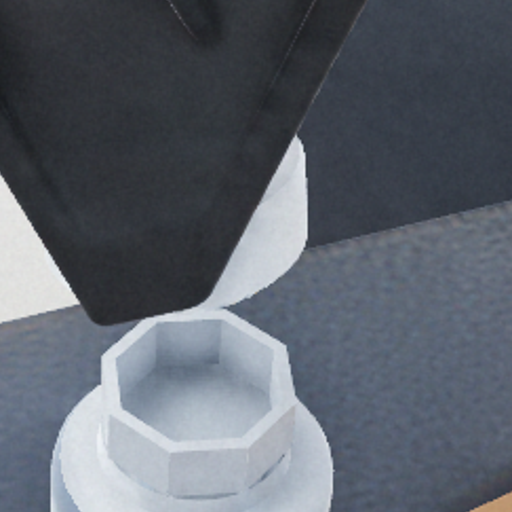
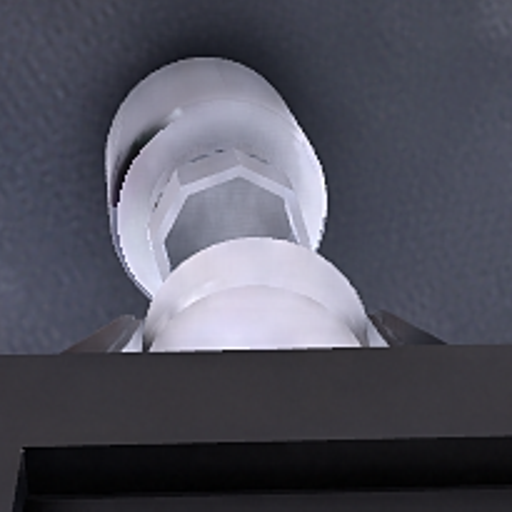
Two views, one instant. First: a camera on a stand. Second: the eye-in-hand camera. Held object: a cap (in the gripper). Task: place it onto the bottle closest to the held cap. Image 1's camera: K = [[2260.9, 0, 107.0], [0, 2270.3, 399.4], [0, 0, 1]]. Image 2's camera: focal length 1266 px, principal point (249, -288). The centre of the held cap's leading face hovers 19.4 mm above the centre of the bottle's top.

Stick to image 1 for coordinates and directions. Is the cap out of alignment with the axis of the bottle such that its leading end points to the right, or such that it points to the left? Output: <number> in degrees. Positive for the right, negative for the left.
7

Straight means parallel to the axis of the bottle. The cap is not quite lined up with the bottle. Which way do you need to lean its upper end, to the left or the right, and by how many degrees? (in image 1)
To the right, 7°

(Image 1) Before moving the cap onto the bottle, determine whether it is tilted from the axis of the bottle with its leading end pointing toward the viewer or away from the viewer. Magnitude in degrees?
toward, 10°

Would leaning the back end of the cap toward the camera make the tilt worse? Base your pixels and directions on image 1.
No

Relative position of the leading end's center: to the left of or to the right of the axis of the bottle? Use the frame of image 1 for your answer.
left
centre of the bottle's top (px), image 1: (198, 379)
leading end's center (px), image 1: (176, 247)
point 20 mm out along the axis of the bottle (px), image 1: (206, 247)
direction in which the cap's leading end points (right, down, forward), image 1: [0.10, 0.78, 0.61]
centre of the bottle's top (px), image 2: (233, 248)
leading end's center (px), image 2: (256, 337)
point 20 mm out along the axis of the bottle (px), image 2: (256, 313)
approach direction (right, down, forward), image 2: [-0.15, 0.03, 0.99]
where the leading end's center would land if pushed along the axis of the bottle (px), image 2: (233, 271)
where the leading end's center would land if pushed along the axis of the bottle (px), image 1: (170, 374)
